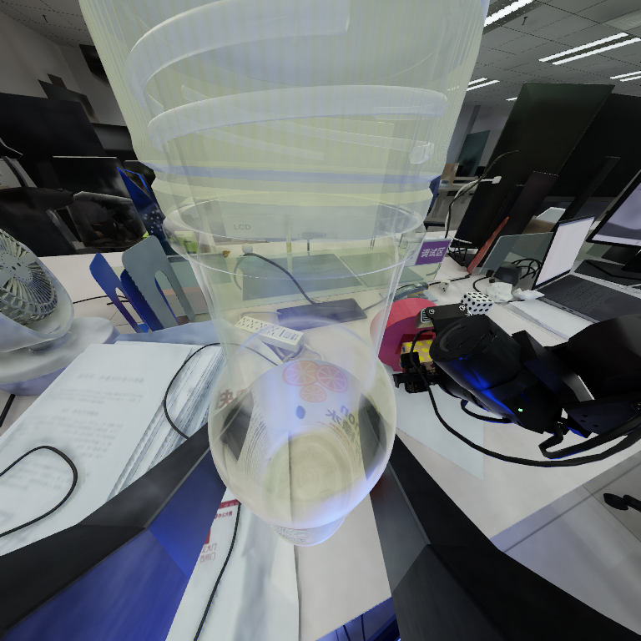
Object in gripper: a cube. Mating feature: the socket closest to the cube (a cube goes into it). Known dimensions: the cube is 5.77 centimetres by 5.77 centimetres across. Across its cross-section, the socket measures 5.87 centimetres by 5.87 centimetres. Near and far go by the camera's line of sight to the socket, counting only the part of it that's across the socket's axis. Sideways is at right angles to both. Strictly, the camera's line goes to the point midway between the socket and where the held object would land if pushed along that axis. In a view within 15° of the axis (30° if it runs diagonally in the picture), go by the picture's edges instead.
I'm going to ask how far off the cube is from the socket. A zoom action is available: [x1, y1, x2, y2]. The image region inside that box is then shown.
[350, 310, 450, 410]
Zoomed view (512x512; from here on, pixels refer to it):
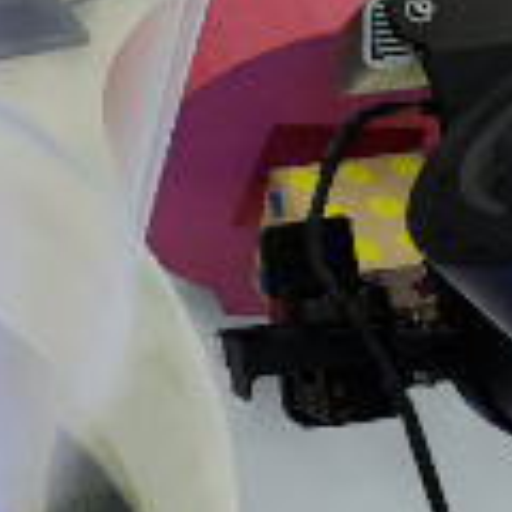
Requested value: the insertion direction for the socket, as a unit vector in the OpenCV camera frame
[0.01, -0.64, 0.77]
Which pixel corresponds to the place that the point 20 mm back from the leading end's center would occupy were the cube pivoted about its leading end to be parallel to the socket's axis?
(350, 259)
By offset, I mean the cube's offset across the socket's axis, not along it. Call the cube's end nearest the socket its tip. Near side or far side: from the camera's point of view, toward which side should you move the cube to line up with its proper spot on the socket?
Near side
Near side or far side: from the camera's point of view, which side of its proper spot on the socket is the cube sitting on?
Far side
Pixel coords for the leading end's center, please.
(331, 218)
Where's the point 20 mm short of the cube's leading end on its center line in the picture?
(358, 252)
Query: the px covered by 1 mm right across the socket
2.7
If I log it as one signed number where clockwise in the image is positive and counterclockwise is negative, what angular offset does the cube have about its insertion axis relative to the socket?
-7°
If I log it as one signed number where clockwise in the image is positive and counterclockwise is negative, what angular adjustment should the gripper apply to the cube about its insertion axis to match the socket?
7°
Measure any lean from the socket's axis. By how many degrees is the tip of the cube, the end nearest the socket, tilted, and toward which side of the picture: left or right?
10° to the left
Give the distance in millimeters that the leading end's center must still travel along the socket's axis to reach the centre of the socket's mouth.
10.0 mm
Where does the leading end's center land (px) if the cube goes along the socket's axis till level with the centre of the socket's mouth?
(322, 199)
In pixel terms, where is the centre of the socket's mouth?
(324, 180)
